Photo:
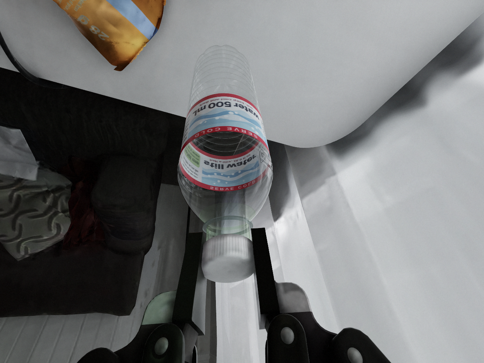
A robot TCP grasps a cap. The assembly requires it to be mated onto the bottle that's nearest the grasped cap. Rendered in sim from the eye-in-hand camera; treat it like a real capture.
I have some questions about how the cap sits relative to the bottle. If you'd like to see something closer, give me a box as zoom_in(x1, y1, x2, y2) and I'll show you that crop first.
zoom_in(170, 190, 270, 290)
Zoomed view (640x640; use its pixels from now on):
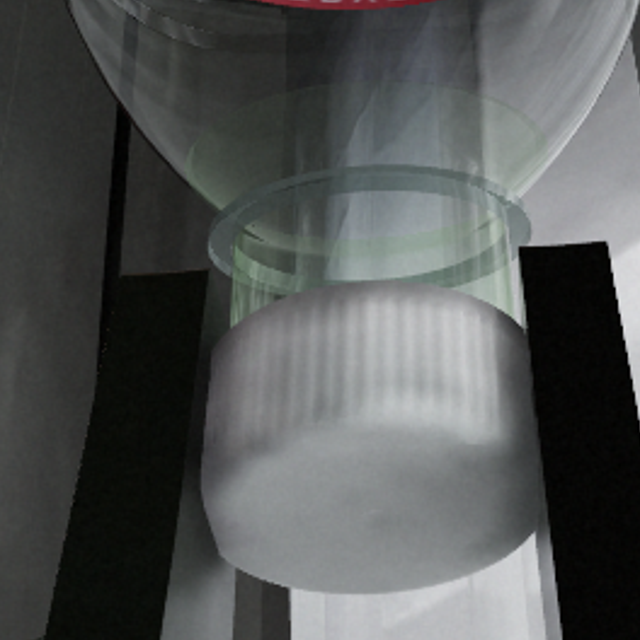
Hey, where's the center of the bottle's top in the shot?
[371, 248]
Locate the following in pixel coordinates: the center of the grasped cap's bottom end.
[373, 383]
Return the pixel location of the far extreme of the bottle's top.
[373, 303]
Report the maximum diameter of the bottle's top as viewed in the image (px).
325
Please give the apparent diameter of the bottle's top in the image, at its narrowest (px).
121
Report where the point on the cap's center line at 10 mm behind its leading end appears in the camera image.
[375, 504]
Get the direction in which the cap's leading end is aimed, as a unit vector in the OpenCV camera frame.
[-0.07, -0.62, 0.78]
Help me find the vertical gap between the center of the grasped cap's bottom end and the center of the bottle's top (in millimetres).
11.5
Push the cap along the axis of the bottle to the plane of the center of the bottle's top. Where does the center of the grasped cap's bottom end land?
[369, 248]
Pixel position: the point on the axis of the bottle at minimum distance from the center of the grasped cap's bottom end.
[376, 383]
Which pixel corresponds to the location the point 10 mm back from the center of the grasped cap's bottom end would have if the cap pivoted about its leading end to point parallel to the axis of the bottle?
[378, 517]
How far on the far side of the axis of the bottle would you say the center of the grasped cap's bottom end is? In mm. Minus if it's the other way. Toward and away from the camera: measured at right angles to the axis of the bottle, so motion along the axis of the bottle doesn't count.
-0.2
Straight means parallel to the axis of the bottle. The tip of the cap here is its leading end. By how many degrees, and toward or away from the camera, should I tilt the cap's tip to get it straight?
16 degrees, toward the camera.
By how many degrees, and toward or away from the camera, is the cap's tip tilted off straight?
16 degrees, away from the camera.
